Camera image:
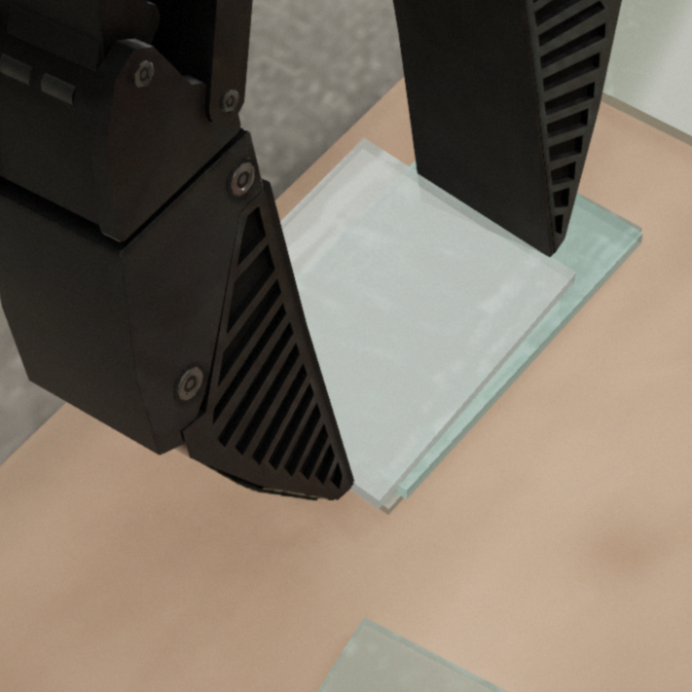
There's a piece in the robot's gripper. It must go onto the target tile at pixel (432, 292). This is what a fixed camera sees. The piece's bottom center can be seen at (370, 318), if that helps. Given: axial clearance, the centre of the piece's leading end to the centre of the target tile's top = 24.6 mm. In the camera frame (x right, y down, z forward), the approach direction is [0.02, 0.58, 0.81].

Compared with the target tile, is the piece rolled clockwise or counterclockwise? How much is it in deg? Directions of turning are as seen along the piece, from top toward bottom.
counterclockwise, 1.9°
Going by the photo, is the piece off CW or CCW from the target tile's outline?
It's off 1.9° CCW.
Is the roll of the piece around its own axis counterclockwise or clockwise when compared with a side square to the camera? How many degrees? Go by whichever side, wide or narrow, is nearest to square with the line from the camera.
clockwise, 31.9°
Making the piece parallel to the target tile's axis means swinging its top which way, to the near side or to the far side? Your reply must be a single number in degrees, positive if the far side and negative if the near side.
+2.4
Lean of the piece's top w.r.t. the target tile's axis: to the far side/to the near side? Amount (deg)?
near side, 2.4°
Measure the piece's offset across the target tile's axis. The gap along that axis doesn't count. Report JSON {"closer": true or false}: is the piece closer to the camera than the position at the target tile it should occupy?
{"closer": true}
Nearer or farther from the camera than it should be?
nearer
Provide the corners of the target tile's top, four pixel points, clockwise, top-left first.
(209, 355), (453, 120), (645, 232), (407, 492)
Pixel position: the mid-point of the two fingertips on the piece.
(392, 346)
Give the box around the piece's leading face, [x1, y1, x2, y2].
[158, 149, 573, 509]
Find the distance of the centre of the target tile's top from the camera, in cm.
32.8 cm
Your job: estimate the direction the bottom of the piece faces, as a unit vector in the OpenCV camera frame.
[-0.05, 0.55, 0.84]
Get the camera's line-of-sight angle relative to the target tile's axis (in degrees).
36.6°
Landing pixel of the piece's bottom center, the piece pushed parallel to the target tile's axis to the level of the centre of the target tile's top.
(370, 400)
